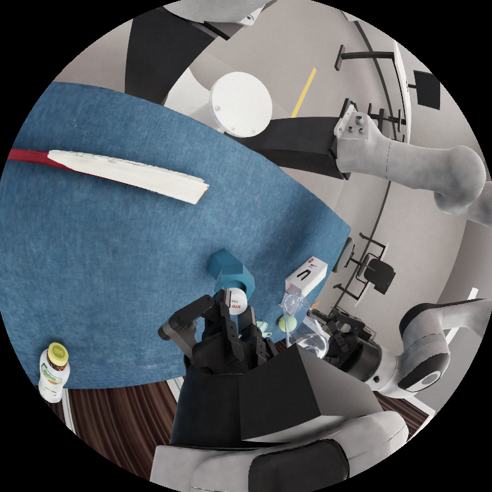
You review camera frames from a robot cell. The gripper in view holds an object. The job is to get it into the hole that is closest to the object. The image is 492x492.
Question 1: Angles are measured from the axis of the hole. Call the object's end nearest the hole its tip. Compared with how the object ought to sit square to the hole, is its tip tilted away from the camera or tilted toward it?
Away from the camera
